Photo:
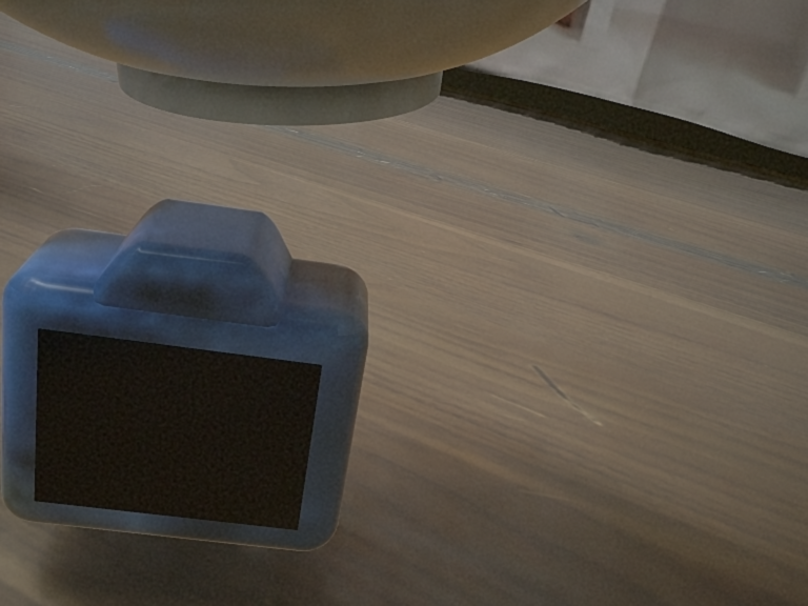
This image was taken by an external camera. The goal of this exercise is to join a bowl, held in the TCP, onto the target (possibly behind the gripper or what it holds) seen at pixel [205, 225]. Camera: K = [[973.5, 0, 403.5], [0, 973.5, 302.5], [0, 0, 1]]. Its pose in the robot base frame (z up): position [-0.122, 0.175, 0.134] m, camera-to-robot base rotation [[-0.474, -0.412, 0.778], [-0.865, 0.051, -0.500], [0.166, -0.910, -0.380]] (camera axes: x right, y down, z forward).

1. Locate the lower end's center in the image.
(282, 80)
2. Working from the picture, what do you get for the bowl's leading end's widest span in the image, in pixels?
323 px
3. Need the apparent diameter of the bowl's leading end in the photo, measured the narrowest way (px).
79 px
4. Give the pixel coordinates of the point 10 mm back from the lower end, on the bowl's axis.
(282, 21)
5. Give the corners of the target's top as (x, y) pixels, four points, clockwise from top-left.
(160, 193), (272, 209), (257, 263), (125, 244)
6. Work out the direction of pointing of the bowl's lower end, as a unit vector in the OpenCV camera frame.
[-0.05, 0.89, 0.45]
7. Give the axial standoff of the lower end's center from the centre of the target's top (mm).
28 mm
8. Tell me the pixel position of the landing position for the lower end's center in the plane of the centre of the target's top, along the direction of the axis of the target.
(264, 232)
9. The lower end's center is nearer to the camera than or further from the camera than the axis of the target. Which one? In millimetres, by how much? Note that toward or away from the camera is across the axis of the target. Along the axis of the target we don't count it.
0 mm
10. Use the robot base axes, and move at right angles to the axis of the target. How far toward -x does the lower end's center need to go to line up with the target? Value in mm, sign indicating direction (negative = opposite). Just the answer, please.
-4
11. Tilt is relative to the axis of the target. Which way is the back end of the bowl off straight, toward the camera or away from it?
Toward the camera, by 3.0°.
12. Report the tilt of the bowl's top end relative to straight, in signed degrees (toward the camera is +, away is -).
+3.0°
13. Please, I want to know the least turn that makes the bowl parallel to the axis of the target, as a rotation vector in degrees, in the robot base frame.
[8, 0, 0]
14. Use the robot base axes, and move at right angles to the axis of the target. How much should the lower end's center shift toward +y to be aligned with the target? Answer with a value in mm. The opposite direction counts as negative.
10
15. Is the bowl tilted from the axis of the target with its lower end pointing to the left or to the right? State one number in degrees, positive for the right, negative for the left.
7.0
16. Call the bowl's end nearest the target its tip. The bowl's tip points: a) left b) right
b
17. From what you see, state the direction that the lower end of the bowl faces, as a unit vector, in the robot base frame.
[0.00, -0.13, -0.99]
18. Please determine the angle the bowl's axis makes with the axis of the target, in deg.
7.6 degrees
